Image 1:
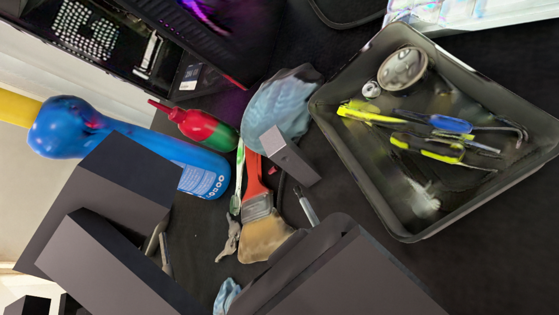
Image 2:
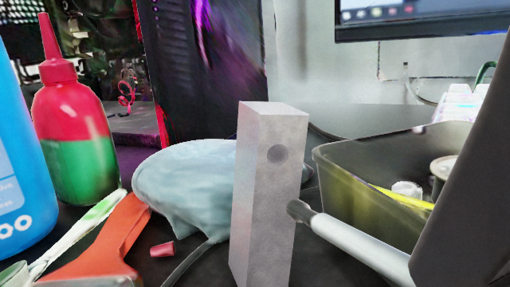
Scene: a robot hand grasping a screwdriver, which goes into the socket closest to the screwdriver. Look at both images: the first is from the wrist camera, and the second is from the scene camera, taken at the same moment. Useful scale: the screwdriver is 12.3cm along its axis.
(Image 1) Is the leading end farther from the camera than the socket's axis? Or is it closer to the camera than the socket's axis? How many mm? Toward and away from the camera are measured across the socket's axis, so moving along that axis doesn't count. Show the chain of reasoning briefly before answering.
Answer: Image 1: leading end at (296, 187), socket at (284, 159)
Image 2: leading end at (294, 207), socket at (277, 155)
Let g be the gap along the axis, d the offset away from image 1's camera, and s the offset to the right in image 1
s ≈ -1.9 mm
In image 1 it looks 25.4 mm out along the axis: 0.8 g + 0.61 d = 25.4
In image 2 it looks 9.2 mm across the axis (down is positive): 0.92 d - 0.38 s = 9.2
Solving: g = 24.7 mm, d = 9.2 mm
Answer: 9.2 mm farther

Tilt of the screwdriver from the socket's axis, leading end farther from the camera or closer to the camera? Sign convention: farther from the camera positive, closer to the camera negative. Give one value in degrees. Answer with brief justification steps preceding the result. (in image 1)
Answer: If it were straight, the screwdriver would be seen about 59° from end-on
It's seen about 49° from end-on
Its back end leans 59 - 49 = 10° closer to the camera, so its leading end points farther from the camera
Answer: 10
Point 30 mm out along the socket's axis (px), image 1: (298, 186)
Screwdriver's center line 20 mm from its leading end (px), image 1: (305, 204)
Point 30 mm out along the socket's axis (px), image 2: (317, 187)
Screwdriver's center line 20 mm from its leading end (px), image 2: (333, 230)
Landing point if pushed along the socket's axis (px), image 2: (265, 177)
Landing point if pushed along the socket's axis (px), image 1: (285, 166)

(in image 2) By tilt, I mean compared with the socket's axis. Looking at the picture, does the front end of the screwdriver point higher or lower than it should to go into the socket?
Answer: lower

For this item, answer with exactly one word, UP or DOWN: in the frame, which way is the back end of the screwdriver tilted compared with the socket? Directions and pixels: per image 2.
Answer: UP
